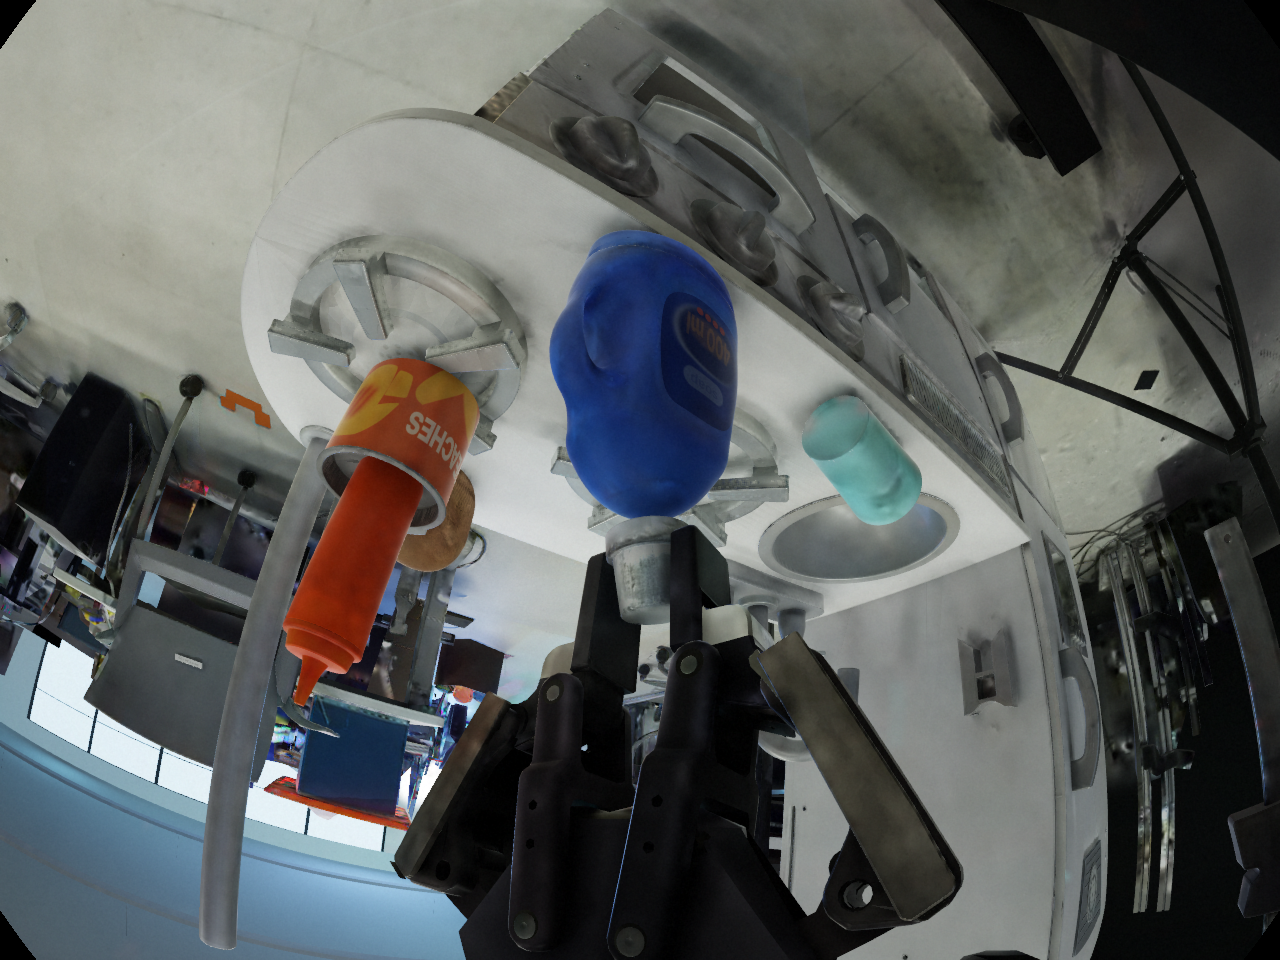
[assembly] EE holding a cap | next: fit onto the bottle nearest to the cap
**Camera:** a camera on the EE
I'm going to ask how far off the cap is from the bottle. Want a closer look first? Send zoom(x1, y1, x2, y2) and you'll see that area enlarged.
zoom(560, 450, 770, 660)
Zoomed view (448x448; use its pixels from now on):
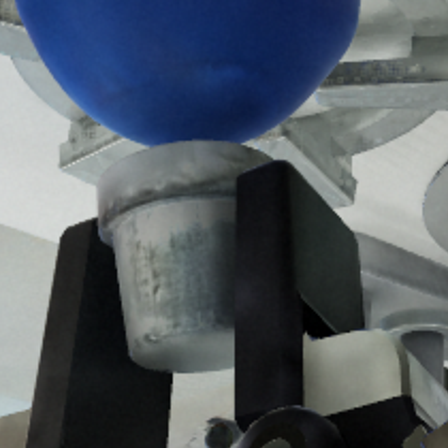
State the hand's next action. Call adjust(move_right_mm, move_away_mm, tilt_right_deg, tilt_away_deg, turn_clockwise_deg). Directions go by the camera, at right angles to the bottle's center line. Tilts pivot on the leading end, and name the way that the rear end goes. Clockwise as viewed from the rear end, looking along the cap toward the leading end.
adjust(-5.0, -2.9, -9, 0, 0)
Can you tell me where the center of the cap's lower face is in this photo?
(189, 182)
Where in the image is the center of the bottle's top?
(157, 124)
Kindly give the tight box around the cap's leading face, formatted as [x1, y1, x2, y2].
[96, 138, 282, 221]
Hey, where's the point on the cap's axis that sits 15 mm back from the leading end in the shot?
(198, 285)
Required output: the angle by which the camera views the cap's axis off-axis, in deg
64
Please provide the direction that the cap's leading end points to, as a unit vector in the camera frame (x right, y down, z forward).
[-0.07, -0.85, 0.53]
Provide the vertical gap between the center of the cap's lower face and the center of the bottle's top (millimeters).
7.0
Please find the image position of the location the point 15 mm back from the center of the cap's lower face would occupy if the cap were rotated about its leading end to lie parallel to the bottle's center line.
(180, 285)
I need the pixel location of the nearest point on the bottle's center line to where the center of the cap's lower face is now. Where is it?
(153, 169)
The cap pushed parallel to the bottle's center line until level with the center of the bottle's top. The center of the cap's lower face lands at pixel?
(193, 137)
